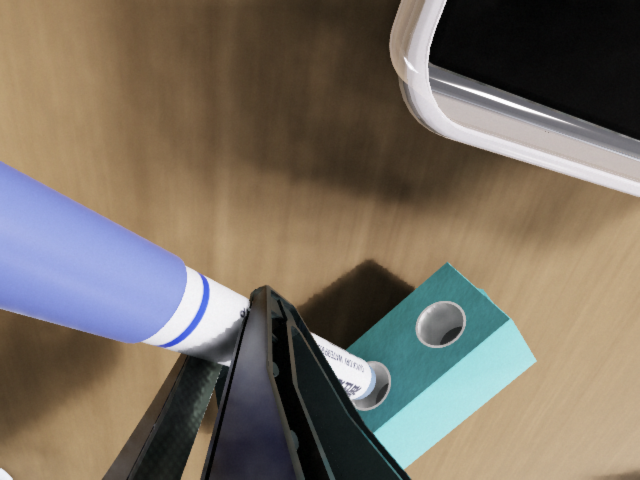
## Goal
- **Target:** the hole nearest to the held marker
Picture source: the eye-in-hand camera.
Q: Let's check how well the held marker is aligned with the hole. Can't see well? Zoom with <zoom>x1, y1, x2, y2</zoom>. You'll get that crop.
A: <zoom>320, 350, 420, 450</zoom>
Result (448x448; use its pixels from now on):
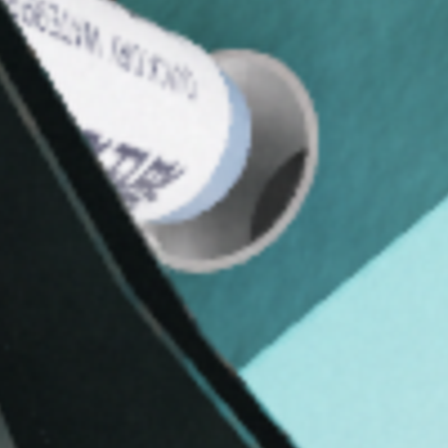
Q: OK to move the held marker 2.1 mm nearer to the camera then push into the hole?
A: No. Tilt the held marker's back end 4° toward the top of the picture and 9° further from the camera, pivoting on its leading end. Then make that move, and guide it straight in.
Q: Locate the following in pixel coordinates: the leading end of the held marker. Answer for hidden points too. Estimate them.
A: (176, 139)
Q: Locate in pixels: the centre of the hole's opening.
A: (214, 157)
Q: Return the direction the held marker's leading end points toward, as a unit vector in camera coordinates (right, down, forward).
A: [0.48, 0.43, 0.76]
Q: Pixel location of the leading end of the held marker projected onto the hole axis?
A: (195, 146)
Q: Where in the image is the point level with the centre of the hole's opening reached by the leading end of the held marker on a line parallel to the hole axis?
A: (195, 151)
